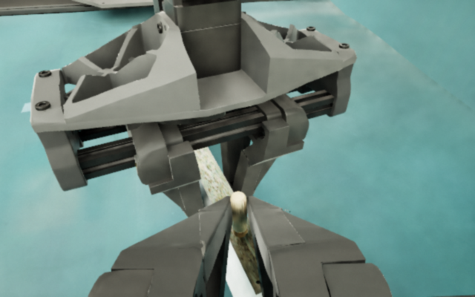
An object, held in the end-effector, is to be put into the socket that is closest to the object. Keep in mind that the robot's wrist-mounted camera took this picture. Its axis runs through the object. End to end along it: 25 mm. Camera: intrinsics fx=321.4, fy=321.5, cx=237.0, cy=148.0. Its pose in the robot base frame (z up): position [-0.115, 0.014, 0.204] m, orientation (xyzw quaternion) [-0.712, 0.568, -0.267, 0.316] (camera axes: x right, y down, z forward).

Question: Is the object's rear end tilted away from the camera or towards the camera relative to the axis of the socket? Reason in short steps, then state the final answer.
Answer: If it were straight, the object would be seen about 35° from end-on
It's seen about 39° from end-on
Its rear end leans 39 - 35 = 4° away from the camera, so its lower end points towards the camera
=> Away
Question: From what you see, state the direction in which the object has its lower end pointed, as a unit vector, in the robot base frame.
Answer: [-0.06, -0.08, -0.99]
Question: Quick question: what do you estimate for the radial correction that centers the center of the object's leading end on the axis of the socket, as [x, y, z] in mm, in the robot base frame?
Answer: [2.5, 0.2, 0.0]
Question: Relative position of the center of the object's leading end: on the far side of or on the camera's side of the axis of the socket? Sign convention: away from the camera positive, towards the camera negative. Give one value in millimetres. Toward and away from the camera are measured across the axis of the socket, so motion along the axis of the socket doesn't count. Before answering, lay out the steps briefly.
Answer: Lower end at [240, 228], socket at [240, 230]
Gap along the axis ≈ 5.7 mm
Pushed straight in, it lands at [239, 234]
Its miss has a component of 3.8 px towards the camera
Scale that way ≈ 1.57 px/mm
Offset = 3.8 / 1.57 = 2.4 mm
=> -2.4
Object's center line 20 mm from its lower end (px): [238, 202]
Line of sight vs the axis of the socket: 34°
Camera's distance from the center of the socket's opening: 18.2 cm
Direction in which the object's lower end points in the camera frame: [0.05, 0.80, 0.60]
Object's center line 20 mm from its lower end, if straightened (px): [241, 204]
